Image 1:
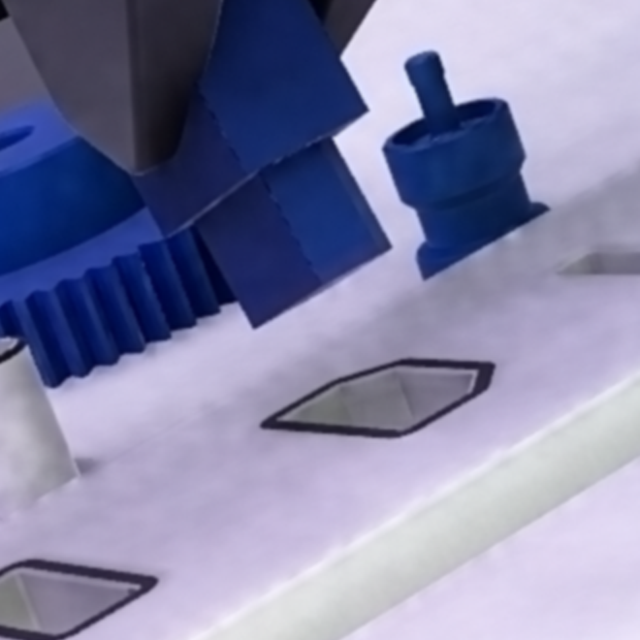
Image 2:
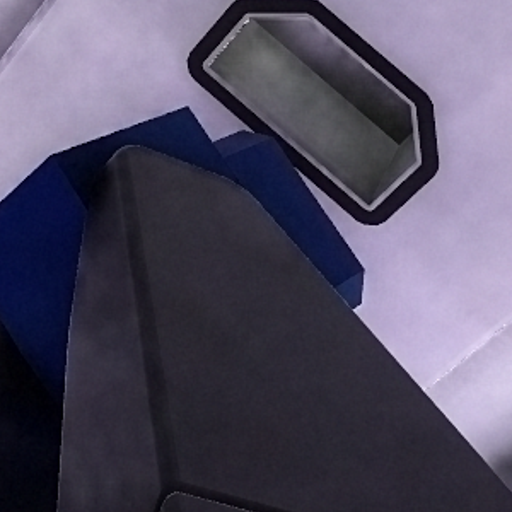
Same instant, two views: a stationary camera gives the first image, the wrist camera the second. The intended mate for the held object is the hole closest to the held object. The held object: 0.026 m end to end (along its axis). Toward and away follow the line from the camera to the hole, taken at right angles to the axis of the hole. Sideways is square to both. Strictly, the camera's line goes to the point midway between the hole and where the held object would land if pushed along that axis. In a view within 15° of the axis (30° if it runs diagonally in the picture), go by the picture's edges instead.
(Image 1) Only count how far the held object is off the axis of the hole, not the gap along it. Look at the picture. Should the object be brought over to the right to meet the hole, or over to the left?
right
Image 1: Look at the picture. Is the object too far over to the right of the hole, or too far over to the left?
left
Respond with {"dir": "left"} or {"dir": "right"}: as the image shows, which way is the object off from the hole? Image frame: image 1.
{"dir": "left"}
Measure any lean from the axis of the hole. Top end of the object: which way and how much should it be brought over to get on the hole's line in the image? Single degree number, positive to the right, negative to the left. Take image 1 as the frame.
9°
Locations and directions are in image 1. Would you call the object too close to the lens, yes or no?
Yes
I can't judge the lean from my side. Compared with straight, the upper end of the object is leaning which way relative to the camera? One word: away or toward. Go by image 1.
away
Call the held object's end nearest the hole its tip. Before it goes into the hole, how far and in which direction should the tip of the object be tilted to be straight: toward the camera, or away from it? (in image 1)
15° away from the camera
